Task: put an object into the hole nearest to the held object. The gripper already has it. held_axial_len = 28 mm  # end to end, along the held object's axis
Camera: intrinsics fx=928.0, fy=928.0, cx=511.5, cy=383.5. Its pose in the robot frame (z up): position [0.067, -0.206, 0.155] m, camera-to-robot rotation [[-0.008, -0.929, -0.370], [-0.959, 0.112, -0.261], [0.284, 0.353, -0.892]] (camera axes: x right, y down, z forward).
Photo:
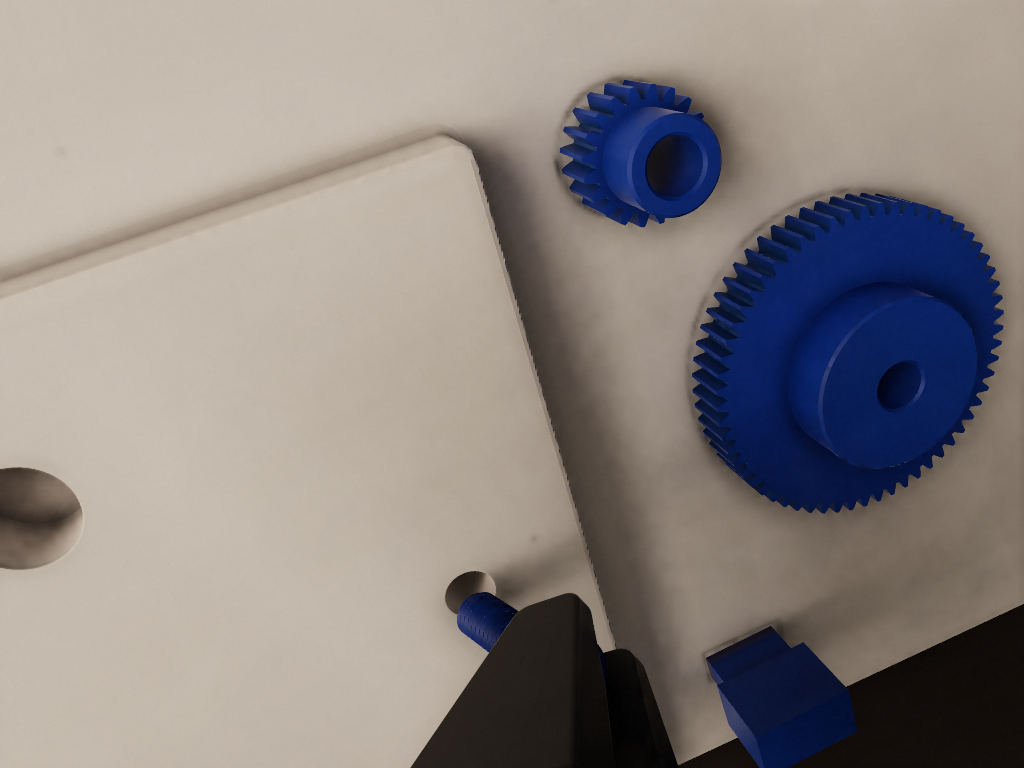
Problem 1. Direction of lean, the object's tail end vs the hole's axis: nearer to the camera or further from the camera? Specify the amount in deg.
5° nearer

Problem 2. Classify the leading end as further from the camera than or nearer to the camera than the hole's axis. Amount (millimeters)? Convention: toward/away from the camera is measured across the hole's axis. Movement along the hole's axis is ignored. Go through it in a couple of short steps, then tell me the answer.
Leading end at x=477, y=613, hole at x=470, y=594
Gap along the axis ≈ 5.1 mm
Pushed straight in, it lands at x=470, y=597
Its miss has a component of 2.4 px further from the camera
Scale that way ≈ 4.61 px/mm
Offset = 2.4 / 4.61 = 0.5 mm
So: 0.5 mm further

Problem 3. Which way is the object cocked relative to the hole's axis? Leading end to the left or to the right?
left

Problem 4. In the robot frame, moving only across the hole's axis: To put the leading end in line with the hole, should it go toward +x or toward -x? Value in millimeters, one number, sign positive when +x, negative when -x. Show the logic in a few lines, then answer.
Move to the right ≈ 0.3 mm, along [0.32, -0.95, 0.00]
Move further from the camera ≈ -0.5 mm, along [-0.95, -0.32, 0.00]
x: 0.3 × 0.32 + -0.5 × -0.95 = 0.6 mm
So: +0.6

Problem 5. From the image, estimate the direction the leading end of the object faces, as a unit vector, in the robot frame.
[-0.18, 0.27, -0.95]

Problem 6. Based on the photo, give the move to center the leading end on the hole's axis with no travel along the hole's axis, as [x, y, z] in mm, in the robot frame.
[0.6, -0.1, 0.0]

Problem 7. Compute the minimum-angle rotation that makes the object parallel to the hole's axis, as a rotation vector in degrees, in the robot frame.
[-16, -10, 0]
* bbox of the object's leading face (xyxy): [456, 590, 497, 636]
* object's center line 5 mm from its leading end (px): x=492, y=623
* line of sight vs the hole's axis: 37°
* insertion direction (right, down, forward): [-0.28, -0.35, 0.89]
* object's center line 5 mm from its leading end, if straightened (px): x=485, y=630
